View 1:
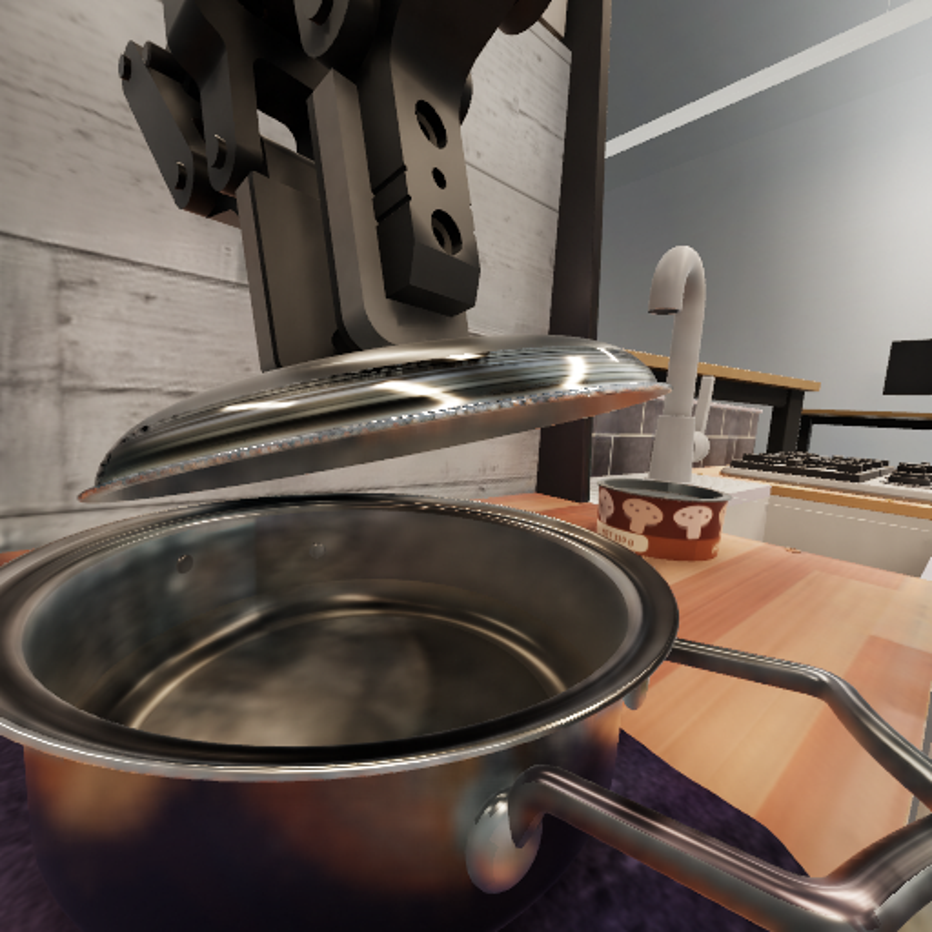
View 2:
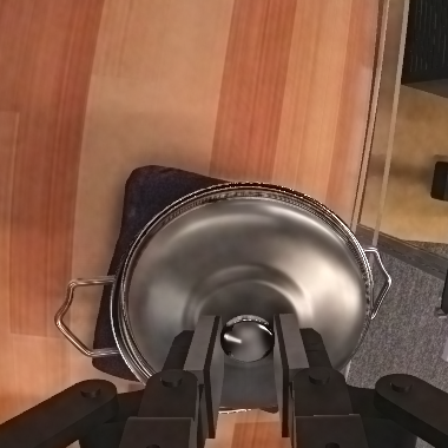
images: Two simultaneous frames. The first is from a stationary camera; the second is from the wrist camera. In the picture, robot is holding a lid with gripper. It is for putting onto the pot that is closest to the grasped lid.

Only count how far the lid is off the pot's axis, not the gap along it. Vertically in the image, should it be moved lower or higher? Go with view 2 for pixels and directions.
Lower
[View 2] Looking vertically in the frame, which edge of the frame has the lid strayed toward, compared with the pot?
The top edge
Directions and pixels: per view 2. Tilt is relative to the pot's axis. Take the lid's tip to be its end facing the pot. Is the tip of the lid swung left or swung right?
It's swung right.
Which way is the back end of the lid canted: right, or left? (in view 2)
It's canted left.
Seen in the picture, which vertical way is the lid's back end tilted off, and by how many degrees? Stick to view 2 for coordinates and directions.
Down, 5°
